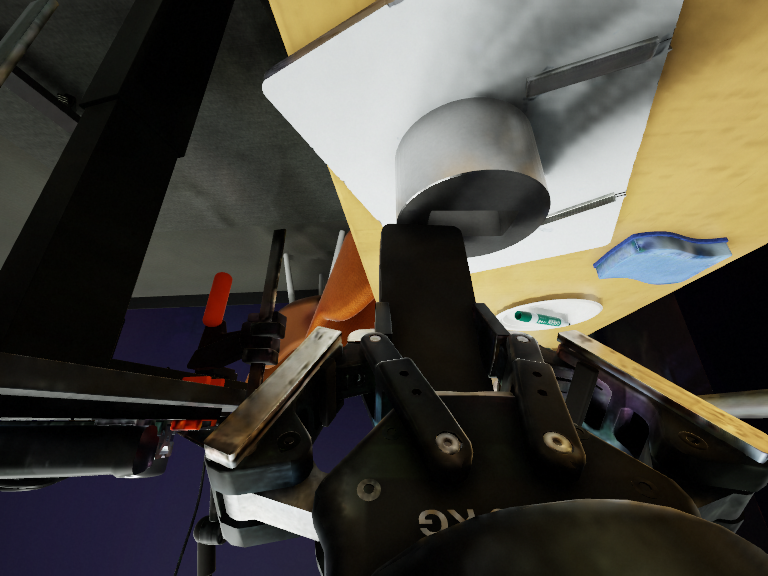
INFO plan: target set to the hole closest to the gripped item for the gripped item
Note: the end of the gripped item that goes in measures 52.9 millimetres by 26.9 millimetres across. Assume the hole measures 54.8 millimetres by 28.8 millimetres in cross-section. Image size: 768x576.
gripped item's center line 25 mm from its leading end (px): (421, 266)
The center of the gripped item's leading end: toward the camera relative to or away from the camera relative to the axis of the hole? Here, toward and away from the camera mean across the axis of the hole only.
away
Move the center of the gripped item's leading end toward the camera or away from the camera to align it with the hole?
toward
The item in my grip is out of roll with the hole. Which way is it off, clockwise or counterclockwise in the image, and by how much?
Clockwise, by 3°.
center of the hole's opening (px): (469, 224)
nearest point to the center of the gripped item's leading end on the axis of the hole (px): (470, 228)
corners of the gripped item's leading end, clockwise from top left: (385, 222), (457, 225), (447, 251), (383, 249)
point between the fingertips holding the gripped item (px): (427, 317)
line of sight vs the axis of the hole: 57°
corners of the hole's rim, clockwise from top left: (430, 210), (520, 210), (504, 236), (424, 236)
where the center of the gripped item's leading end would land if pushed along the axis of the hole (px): (418, 233)
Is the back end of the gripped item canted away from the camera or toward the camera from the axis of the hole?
toward
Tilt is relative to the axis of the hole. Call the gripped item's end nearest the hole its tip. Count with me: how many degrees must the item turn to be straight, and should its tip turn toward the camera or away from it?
11 degrees, toward the camera.
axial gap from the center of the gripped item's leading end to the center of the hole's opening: 3 mm
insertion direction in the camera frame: [0.00, -0.92, 0.39]
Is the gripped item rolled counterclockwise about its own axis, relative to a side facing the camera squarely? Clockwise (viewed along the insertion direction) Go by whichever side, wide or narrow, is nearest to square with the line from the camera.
no
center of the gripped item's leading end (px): (418, 237)
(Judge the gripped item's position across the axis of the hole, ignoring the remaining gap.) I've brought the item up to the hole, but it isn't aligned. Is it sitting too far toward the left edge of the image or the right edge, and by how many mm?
The left edge, 34 mm
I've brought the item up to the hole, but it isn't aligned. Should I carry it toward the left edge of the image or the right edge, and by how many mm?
The right edge, 34 mm
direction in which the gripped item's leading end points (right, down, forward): [-0.01, -0.83, 0.56]
